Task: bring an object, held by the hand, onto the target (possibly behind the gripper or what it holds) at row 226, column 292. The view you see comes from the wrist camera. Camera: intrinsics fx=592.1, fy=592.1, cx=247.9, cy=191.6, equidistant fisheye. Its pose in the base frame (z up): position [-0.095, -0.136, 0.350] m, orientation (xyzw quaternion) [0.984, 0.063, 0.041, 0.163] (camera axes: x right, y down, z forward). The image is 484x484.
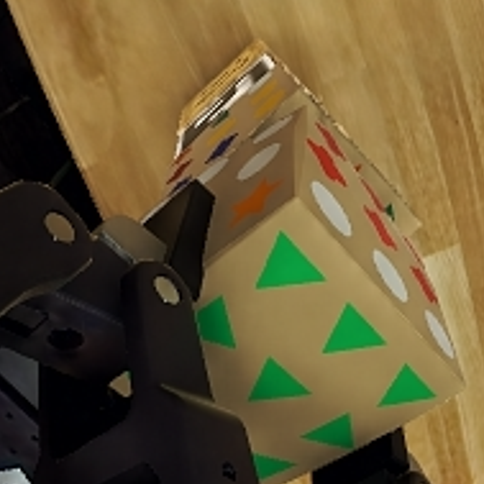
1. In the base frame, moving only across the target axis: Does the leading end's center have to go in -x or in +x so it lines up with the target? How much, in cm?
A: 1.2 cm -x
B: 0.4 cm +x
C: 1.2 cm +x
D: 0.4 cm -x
B
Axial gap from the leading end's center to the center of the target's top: 0.8 cm
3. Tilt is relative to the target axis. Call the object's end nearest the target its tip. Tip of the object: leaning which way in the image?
Right
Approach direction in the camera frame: [-0.06, -0.33, 0.94]
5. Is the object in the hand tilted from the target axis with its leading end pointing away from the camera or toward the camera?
Toward
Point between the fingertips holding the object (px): [268, 293]
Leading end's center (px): [280, 238]
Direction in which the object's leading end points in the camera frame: [0.06, -0.43, 0.90]
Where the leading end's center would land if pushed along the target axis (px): [278, 228]
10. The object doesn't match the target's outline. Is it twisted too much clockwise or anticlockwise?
clockwise
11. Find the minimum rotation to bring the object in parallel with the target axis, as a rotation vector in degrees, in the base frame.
[-8, 6, 0]
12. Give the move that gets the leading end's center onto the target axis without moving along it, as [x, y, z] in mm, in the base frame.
[4.1, 1.2, 0.0]
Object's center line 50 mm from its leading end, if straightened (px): [308, 339]
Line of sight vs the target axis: 24 degrees
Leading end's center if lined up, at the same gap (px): [296, 236]
